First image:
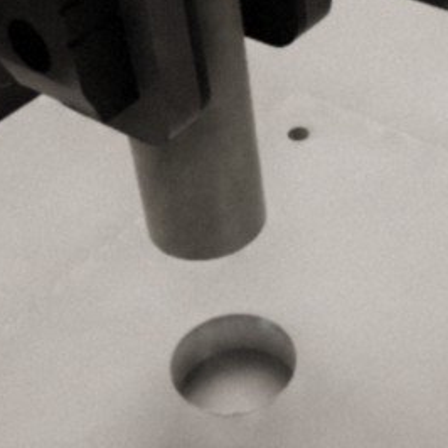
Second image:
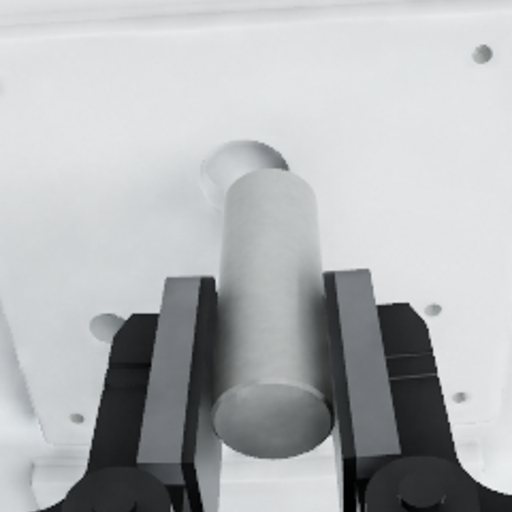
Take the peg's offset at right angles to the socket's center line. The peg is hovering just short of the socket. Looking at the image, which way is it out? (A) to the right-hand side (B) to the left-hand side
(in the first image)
B
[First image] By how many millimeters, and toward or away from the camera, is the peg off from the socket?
8 mm away from the camera.
